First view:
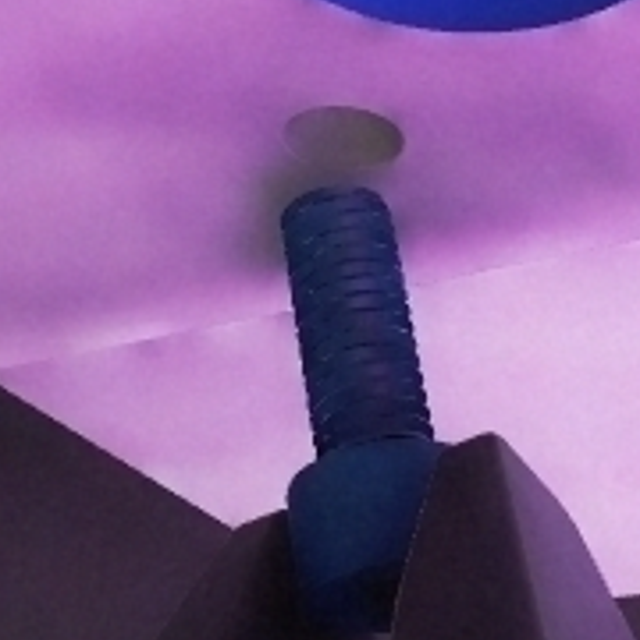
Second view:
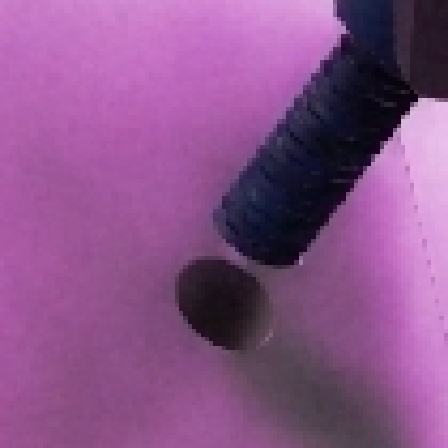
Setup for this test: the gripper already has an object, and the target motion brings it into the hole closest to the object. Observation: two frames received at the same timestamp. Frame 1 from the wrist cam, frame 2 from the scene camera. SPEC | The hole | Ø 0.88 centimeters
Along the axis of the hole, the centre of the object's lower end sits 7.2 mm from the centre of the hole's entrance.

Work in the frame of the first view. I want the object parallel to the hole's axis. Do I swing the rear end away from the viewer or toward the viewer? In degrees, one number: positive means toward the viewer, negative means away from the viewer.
-3
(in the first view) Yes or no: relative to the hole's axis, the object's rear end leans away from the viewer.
No
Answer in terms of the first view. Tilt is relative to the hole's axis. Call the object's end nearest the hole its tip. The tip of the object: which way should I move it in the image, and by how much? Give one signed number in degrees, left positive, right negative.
-13°
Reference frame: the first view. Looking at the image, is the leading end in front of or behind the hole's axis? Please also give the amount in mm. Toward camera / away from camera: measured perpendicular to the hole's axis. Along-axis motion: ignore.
In front, 1.7 mm
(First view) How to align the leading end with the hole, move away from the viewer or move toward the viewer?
Away
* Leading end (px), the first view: (335, 214)
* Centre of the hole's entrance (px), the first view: (342, 140)
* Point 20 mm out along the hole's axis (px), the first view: (319, 392)
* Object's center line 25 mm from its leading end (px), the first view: (393, 554)
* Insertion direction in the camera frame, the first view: [0.11, -0.81, 0.58]
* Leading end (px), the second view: (256, 235)
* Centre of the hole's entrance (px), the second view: (226, 303)
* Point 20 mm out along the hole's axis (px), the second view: (359, 145)
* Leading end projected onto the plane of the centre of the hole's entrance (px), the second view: (210, 290)
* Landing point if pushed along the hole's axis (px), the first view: (342, 128)
